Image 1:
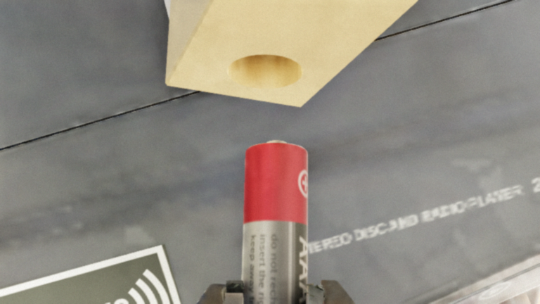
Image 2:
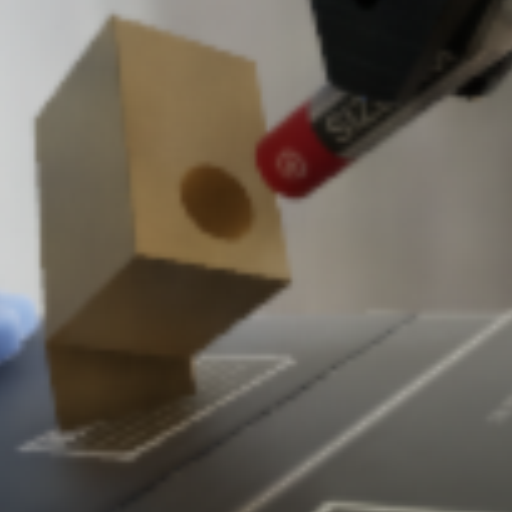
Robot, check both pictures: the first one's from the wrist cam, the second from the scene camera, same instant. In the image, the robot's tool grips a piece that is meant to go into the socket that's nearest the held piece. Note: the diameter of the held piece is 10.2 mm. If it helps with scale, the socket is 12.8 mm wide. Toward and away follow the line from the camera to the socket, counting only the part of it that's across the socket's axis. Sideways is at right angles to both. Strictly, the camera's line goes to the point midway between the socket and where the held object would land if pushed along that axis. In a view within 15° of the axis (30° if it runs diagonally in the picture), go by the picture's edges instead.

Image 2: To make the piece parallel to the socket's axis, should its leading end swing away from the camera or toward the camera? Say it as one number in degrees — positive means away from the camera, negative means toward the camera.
-2
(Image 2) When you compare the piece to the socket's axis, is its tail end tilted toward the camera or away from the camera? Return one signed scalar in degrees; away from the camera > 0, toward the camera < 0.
-2
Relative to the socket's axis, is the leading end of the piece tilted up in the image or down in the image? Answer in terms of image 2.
Up
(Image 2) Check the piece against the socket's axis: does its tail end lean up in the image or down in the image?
Down
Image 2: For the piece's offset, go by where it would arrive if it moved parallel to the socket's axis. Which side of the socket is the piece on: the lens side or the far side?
the far side
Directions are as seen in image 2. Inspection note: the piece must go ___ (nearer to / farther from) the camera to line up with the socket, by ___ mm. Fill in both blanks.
Nearer to, 1 mm
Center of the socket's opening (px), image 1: [265, 72]
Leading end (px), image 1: [276, 142]
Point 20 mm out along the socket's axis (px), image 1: [264, 186]
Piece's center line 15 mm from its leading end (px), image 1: [275, 233]
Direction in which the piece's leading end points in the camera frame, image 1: [0.02, -0.96, 0.27]
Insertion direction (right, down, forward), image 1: [0.00, -0.94, 0.33]
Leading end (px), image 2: [278, 171]
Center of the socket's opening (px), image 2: [217, 202]
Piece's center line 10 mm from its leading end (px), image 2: [321, 138]
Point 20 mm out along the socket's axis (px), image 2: [295, 129]
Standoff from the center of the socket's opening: 12 mm
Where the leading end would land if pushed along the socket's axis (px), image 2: [233, 212]
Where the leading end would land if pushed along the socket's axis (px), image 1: [276, 77]
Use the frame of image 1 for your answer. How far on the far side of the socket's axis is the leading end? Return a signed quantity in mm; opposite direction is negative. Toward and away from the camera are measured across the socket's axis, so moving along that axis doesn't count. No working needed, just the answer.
2
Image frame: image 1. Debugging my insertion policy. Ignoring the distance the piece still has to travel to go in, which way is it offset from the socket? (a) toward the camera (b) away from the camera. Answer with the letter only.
b
